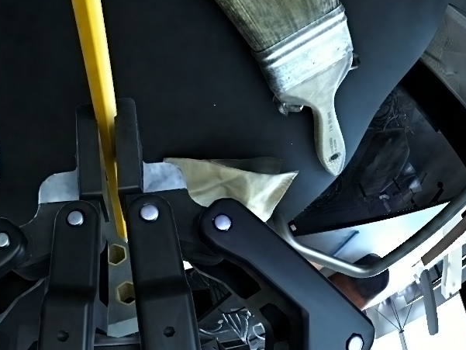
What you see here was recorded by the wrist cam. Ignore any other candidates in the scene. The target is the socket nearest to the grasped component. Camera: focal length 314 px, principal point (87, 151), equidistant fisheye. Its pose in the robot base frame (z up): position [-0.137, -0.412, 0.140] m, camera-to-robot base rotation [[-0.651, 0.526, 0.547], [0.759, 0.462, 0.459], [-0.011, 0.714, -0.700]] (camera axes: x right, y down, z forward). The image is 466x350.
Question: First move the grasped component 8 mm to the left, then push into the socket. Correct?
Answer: No. Tilt the grasped component's back end 3 degrees further from the camera, pivoting on its leading end. Then make that move, and push it straight in.

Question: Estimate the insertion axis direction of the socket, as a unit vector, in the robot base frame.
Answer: [0.63, 0.78, 0.00]

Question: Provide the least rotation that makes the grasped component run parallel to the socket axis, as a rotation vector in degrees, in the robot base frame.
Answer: [2, -2, 1]

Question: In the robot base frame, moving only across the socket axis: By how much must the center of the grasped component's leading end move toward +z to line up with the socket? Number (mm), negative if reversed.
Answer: 3

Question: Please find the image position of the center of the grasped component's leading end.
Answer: (125, 242)

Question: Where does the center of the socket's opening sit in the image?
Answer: (115, 254)

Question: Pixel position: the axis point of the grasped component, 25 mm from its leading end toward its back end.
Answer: (122, 221)

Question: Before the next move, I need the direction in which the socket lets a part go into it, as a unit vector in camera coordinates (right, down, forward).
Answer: [0.18, 0.69, 0.70]

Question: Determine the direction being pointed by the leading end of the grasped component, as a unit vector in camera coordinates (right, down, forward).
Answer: [0.16, 0.66, 0.73]

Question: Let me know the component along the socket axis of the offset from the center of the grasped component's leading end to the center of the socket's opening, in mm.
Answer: 9

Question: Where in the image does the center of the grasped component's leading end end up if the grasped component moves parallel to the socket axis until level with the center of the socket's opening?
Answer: (127, 249)

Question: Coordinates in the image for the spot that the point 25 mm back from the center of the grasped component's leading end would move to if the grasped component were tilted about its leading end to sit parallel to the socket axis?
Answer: (121, 220)

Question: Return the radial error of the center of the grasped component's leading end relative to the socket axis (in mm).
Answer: 8
